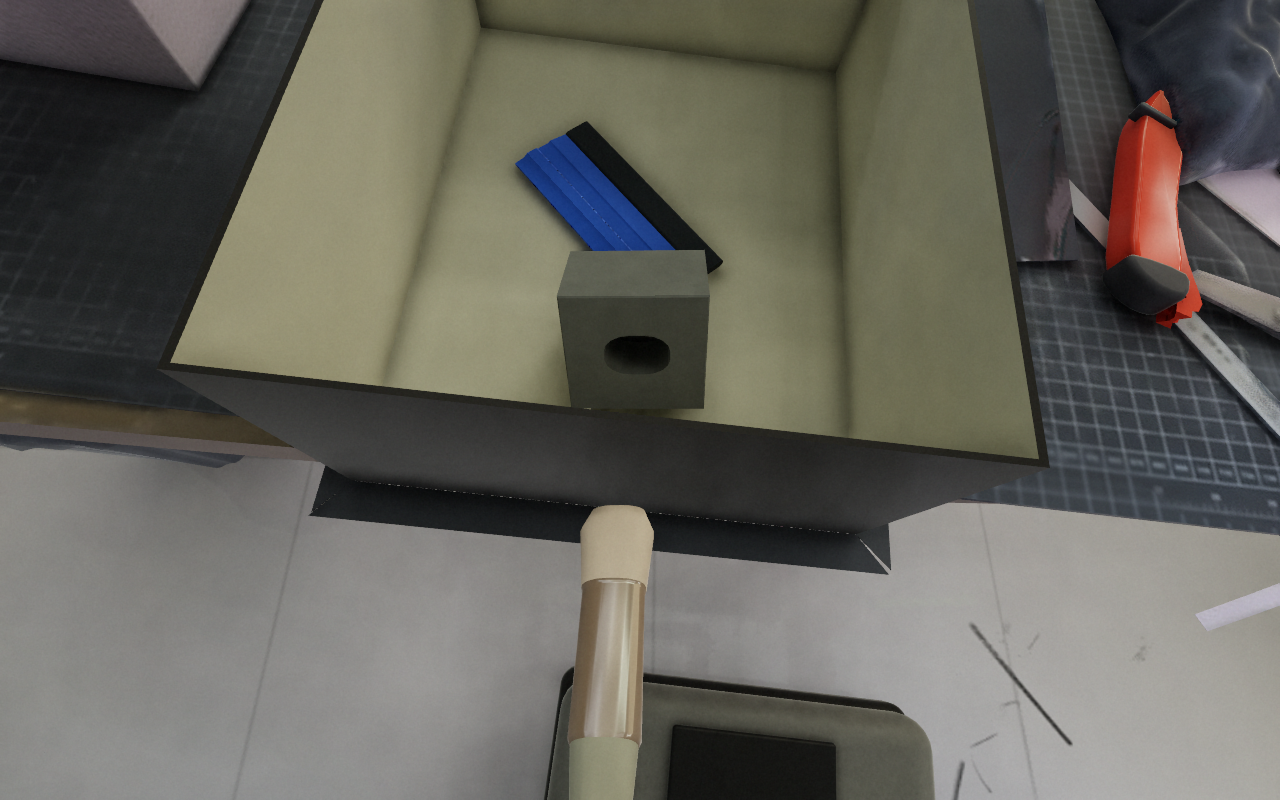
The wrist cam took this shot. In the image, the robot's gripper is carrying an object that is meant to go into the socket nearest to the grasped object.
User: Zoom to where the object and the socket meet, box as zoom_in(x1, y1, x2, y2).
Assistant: zoom_in(180, 100, 880, 800)
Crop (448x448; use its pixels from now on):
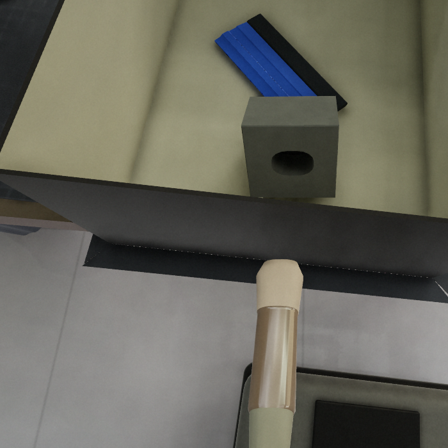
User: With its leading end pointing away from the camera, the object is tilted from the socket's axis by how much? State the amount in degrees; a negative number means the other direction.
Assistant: +0.9
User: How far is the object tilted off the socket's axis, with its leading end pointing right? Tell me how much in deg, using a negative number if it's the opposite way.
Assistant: -1.0
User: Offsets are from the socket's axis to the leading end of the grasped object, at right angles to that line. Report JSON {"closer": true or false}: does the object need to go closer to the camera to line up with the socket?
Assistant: {"closer": false}
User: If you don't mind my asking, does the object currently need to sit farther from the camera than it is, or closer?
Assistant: farther
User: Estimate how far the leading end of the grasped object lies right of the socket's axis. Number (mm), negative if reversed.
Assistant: -1.7
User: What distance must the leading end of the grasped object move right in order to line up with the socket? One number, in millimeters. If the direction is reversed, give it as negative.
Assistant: +1.7
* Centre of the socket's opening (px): [292, 163]
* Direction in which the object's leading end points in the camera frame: [0.02, -0.62, 0.79]
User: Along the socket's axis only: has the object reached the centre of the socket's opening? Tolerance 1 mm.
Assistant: No
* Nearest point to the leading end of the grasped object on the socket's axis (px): [284, 276]
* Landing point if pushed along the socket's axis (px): [289, 152]
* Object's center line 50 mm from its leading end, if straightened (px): [267, 419]
